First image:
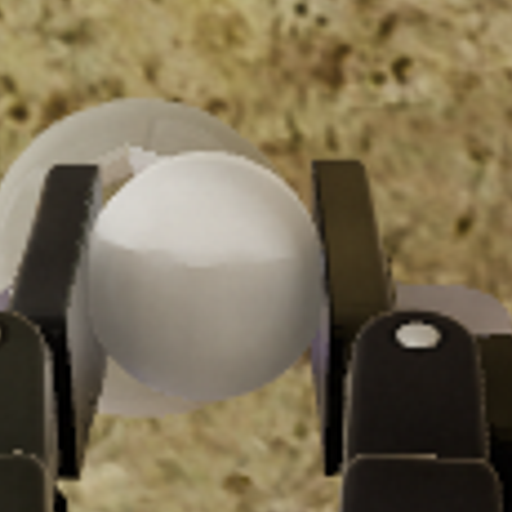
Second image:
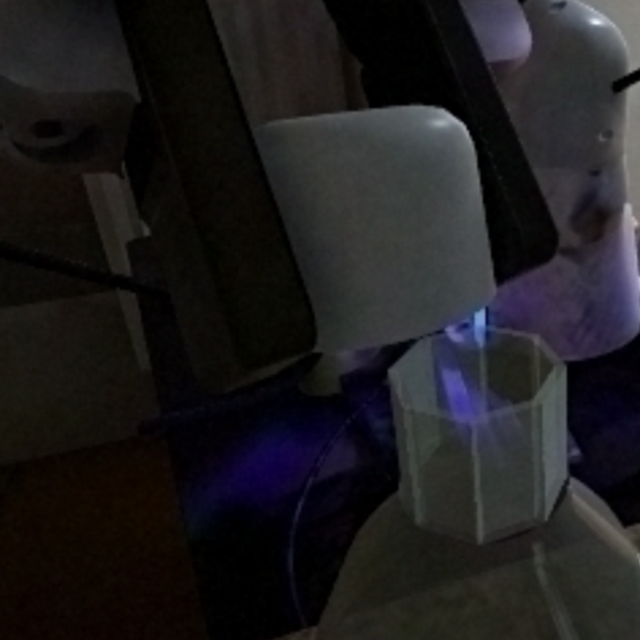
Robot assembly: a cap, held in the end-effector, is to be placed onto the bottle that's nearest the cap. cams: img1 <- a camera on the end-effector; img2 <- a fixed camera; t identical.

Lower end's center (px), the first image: (207, 263)
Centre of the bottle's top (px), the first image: (132, 227)
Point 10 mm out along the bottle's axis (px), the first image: (129, 221)
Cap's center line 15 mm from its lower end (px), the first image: (204, 278)
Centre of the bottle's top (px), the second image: (476, 367)
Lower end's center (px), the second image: (379, 307)
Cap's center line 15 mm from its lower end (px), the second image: (358, 185)
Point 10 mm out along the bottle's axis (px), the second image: (471, 299)
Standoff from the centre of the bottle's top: 0.0105 m
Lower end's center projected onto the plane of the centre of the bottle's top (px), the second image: (388, 381)
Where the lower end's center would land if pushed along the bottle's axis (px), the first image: (205, 267)

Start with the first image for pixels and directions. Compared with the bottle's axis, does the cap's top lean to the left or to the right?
Left

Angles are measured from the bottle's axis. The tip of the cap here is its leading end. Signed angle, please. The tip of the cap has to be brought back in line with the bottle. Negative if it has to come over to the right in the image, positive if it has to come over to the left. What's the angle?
3°

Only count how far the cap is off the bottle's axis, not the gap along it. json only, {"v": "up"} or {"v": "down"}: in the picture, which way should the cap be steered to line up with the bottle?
{"v": "up"}

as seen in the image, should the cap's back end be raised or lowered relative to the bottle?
it should be raised.

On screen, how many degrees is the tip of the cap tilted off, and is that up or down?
10°, up
